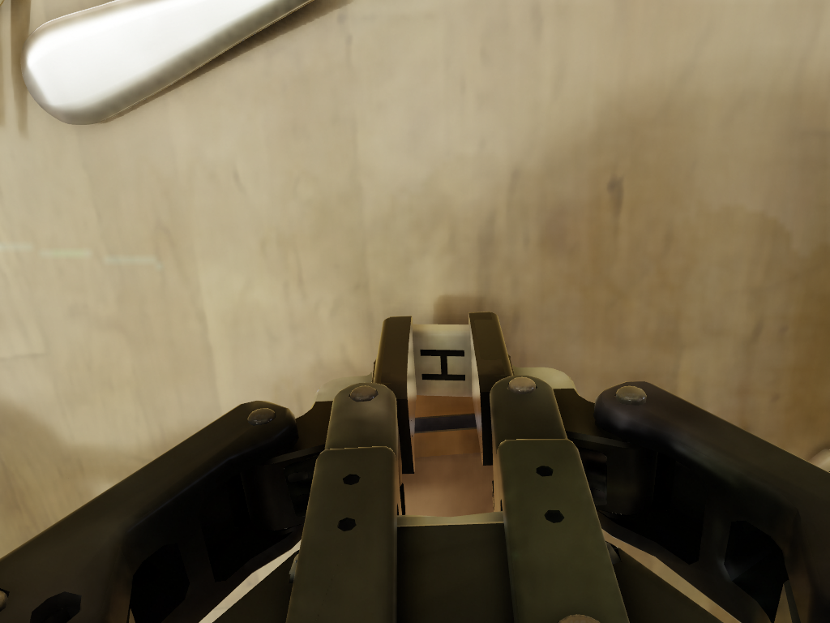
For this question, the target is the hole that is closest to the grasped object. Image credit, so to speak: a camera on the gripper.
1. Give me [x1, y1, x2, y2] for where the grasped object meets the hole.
[350, 320, 530, 500]
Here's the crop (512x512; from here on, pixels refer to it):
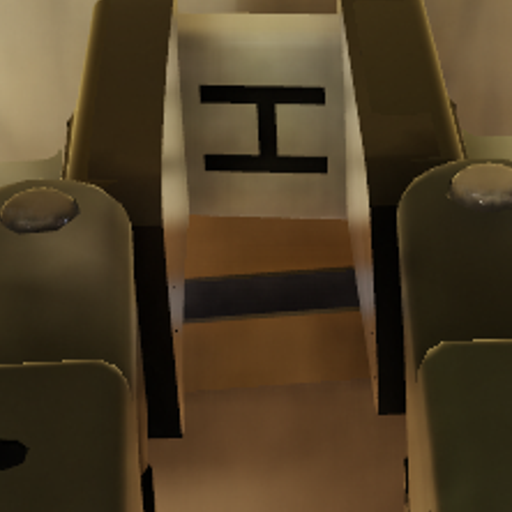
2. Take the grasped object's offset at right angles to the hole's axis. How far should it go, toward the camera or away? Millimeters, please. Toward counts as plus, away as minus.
+0.9 mm
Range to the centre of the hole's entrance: 17.3 cm
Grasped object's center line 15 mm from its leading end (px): [262, 65]
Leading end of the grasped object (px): [269, 208]
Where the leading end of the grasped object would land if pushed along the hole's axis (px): [273, 288]
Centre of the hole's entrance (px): [278, 293]
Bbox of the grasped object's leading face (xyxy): [164, 192, 374, 225]
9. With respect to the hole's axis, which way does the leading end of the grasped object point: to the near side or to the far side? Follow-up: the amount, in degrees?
Far side, 1°
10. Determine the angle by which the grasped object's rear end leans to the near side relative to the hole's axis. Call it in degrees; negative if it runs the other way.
1
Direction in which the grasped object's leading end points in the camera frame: [0.06, 0.91, 0.42]
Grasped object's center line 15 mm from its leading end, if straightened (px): [262, 63]
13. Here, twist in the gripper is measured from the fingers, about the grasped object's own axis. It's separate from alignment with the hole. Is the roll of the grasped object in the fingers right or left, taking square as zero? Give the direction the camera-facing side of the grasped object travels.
Left
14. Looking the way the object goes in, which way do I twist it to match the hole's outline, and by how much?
Counterclockwise, 11°
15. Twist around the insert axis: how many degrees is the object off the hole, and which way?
11°, clockwise
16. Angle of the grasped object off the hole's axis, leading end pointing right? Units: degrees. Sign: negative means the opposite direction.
0
